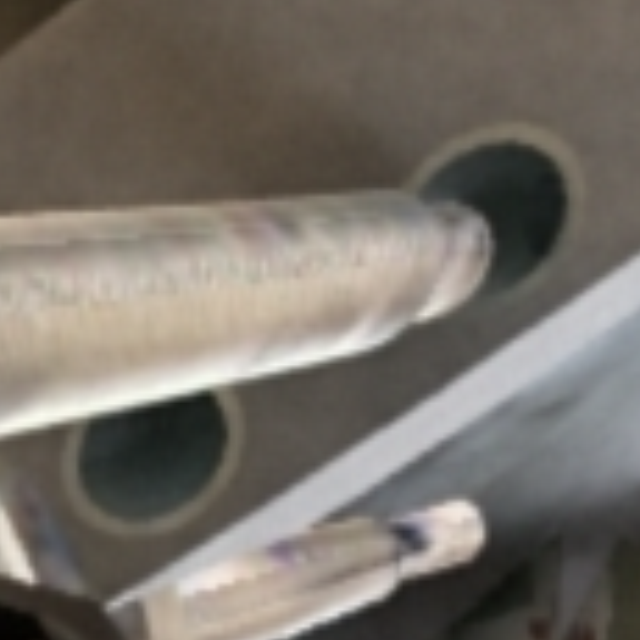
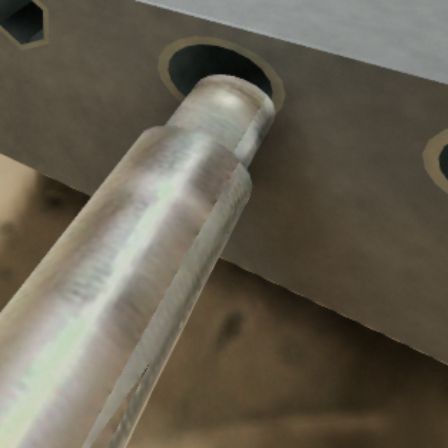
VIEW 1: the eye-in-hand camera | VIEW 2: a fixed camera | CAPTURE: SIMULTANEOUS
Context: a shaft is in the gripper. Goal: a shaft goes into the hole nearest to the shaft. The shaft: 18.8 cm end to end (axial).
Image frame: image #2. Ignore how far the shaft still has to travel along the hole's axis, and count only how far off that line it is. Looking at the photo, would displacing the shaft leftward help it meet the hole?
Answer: Yes
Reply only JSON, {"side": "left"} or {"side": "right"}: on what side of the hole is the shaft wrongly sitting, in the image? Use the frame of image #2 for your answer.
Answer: {"side": "right"}
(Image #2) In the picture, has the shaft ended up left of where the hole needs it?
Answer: No
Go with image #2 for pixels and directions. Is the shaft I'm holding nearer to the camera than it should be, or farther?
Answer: It's nearer than it should be.
